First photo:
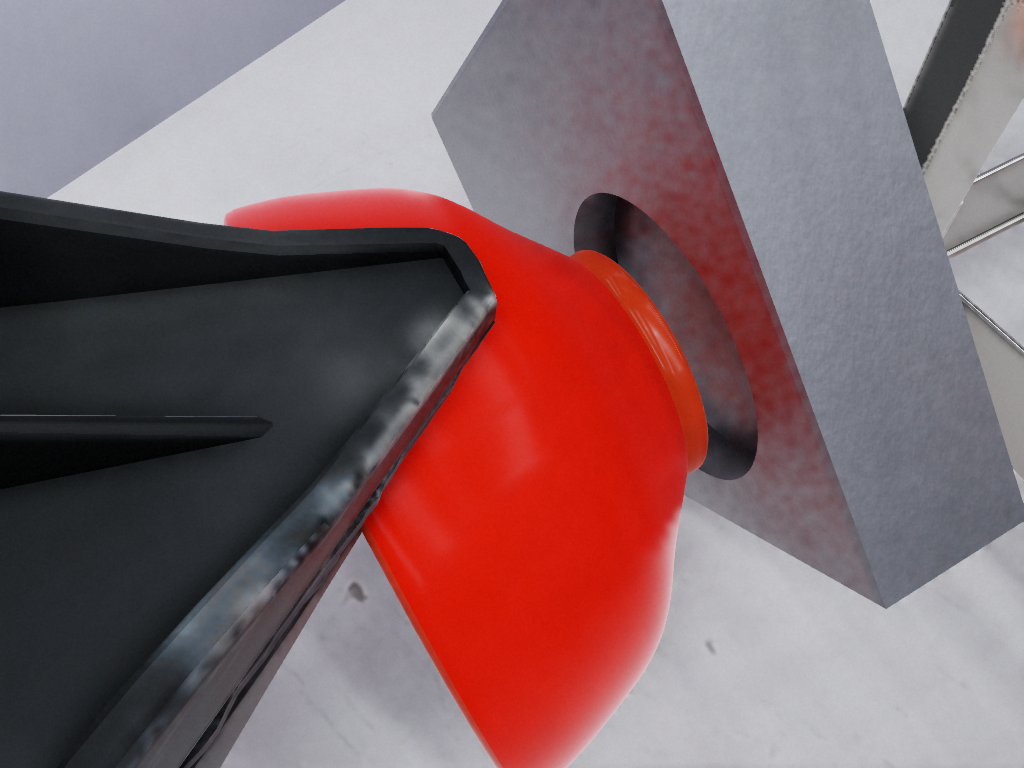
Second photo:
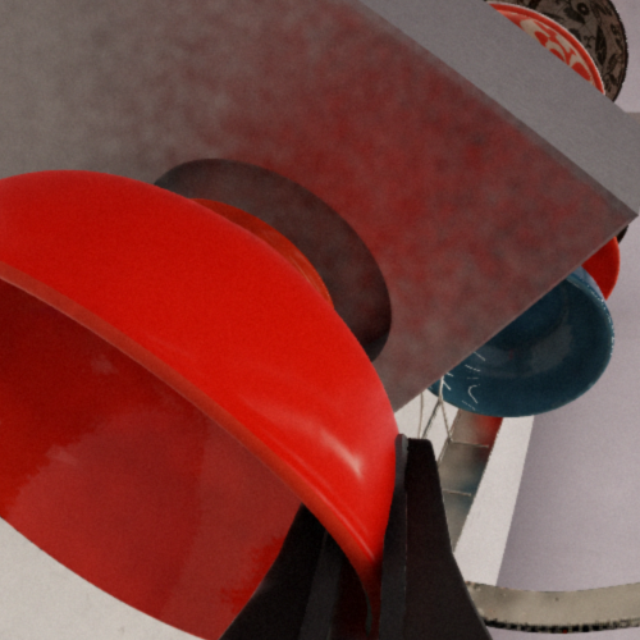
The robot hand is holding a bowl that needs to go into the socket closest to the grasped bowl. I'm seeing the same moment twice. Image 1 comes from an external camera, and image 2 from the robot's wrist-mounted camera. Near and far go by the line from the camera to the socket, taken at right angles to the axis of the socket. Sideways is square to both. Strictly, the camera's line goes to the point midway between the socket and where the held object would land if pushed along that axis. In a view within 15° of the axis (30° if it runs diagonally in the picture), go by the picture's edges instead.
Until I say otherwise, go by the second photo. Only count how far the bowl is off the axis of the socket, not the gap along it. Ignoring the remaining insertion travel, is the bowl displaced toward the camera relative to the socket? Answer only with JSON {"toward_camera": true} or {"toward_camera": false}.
{"toward_camera": false}
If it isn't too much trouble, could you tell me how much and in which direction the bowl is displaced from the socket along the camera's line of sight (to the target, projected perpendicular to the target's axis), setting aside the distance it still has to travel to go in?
2.7 mm away from the camera
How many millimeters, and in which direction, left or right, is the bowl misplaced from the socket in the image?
2.9 mm, left
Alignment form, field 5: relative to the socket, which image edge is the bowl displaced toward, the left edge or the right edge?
Left edge
